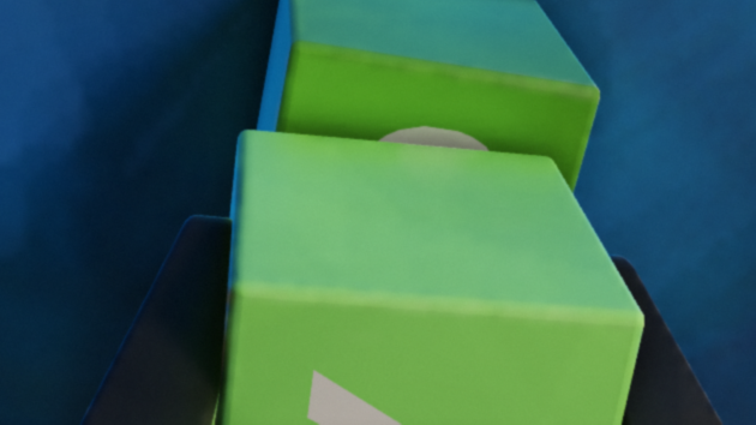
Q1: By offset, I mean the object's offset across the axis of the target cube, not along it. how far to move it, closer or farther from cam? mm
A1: closer, 5.9 mm
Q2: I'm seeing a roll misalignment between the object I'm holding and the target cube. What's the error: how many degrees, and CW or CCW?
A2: 4° CCW
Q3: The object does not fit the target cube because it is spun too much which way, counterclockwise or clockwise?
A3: counterclockwise
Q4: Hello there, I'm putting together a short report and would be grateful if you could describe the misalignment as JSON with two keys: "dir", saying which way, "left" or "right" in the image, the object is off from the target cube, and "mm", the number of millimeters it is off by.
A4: {"dir": "left", "mm": 5.3}
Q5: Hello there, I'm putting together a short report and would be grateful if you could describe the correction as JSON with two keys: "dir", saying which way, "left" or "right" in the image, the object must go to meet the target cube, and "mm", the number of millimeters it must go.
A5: {"dir": "right", "mm": 5.3}
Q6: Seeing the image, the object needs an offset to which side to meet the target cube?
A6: The right
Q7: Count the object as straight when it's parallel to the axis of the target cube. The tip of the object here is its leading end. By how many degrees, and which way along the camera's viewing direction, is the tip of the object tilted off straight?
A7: 2° away from the camera
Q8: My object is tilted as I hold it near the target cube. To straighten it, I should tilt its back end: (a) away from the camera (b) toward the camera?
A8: a
